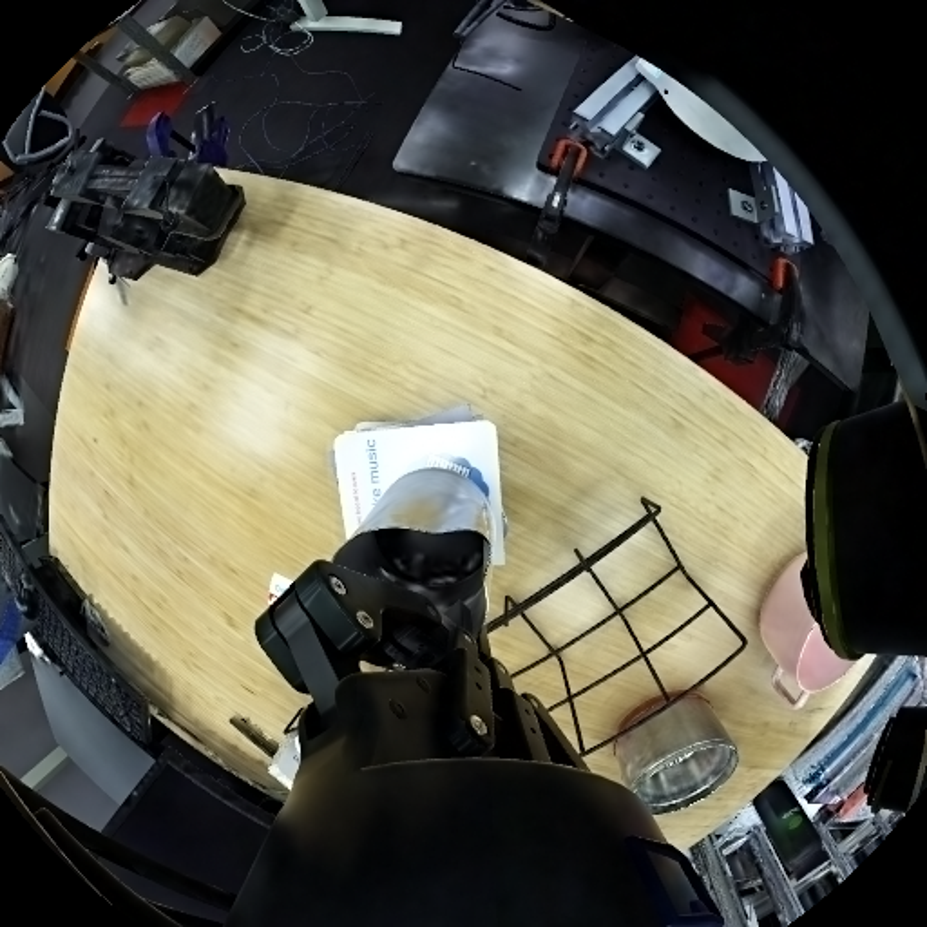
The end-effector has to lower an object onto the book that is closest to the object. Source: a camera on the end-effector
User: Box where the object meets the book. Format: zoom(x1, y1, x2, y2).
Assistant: zoom(270, 290, 600, 620)
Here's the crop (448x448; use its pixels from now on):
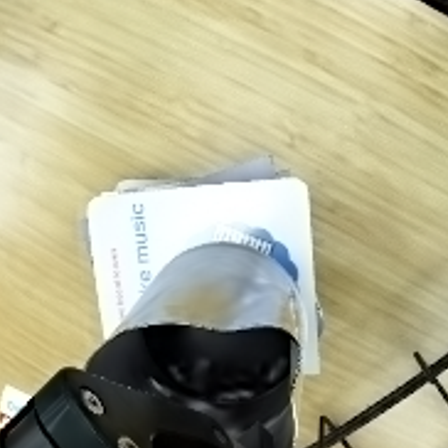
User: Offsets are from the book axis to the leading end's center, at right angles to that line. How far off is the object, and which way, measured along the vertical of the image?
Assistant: 16 mm toward the bottom
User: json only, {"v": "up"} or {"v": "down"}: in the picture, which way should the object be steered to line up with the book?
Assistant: {"v": "up"}
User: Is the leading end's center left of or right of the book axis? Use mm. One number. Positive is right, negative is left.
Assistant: 10
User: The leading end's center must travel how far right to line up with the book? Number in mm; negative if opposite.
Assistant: -10
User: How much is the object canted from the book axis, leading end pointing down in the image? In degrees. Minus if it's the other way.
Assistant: -1
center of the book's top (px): [201, 287]
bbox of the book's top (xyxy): [84, 176, 321, 382]
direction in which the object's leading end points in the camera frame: [0.07, -0.17, 0.98]
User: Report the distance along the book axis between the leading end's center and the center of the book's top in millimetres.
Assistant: Unclear at this size: about 0 to 12 mm. A closer look would settle it.
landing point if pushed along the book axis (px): [223, 323]
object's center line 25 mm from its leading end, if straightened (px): [212, 344]
